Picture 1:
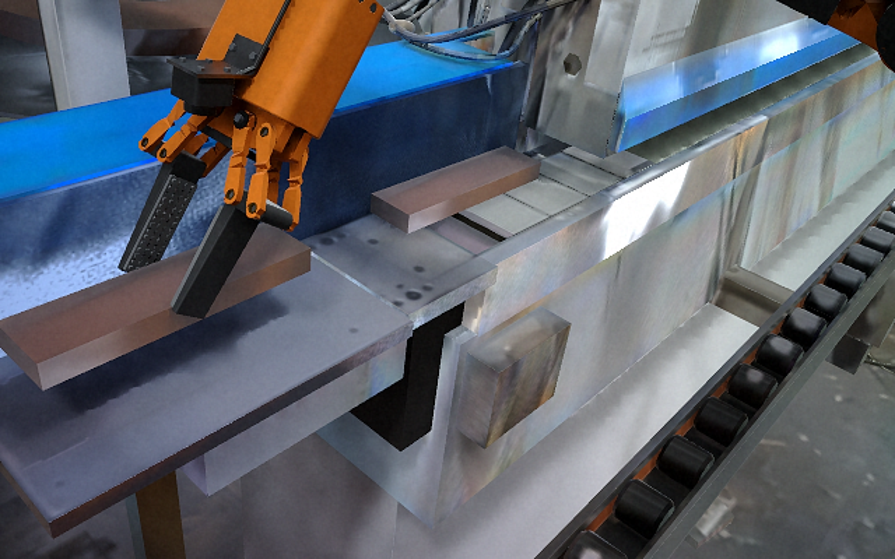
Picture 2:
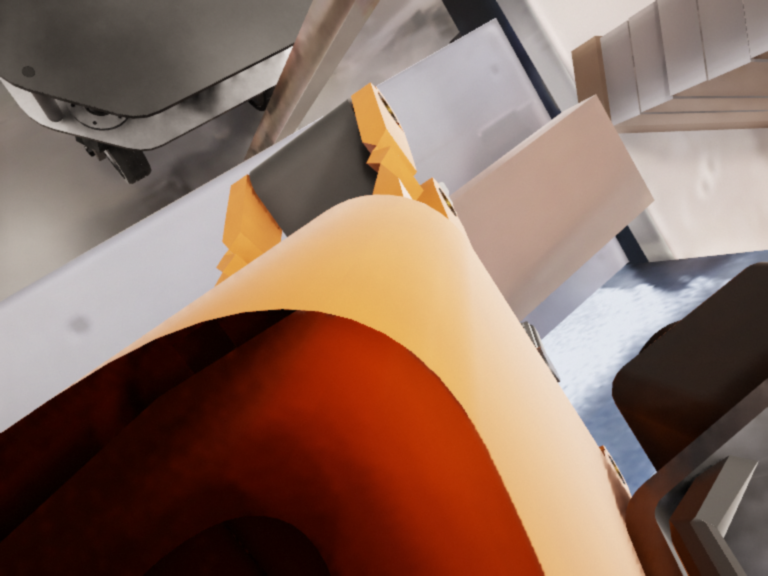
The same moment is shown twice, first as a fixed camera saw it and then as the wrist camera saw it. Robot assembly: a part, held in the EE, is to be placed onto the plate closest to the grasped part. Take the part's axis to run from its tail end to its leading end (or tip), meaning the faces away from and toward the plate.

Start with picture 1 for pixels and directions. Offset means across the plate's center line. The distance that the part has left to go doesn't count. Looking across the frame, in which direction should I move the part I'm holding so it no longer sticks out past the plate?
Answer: To the right.
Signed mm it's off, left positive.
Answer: 13.5 mm
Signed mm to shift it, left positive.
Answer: -13.5 mm
